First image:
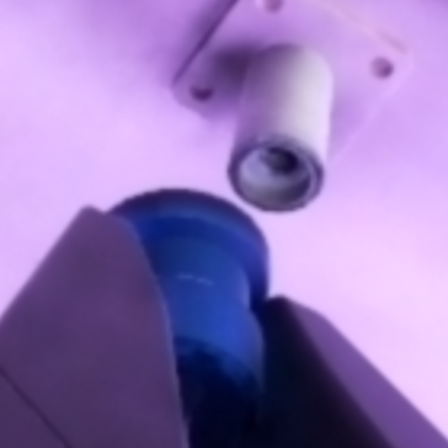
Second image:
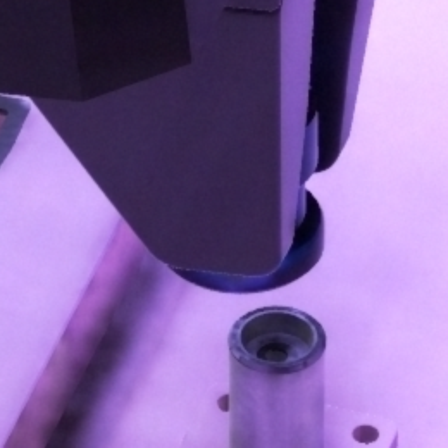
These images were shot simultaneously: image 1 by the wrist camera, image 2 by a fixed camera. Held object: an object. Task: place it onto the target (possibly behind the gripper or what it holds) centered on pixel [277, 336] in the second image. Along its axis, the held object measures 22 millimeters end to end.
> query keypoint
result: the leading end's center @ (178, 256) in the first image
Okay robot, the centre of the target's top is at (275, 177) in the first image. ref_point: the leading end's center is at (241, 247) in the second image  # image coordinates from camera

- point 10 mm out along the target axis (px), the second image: (277, 248)
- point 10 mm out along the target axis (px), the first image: (264, 254)
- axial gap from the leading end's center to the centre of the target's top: 16.1 mm
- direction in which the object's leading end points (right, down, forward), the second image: [0.03, 0.84, 0.55]
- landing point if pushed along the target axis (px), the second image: (241, 390)
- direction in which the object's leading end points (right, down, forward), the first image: [0.00, -0.51, 0.86]
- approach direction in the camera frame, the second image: [0.02, 0.78, 0.63]
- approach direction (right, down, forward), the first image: [0.09, -0.50, 0.86]
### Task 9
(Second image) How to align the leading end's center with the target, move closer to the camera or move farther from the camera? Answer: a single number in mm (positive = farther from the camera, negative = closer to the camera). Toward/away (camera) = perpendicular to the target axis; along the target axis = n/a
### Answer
6.9
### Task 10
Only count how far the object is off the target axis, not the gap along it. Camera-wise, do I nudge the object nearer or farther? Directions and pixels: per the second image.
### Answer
farther
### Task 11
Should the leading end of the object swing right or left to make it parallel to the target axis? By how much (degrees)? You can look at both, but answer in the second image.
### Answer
1 deg left
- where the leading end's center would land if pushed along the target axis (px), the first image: (206, 129)
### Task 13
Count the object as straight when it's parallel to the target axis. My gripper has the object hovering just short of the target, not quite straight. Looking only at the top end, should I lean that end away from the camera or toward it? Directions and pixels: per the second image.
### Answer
Toward the camera.
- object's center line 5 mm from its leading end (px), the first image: (174, 304)
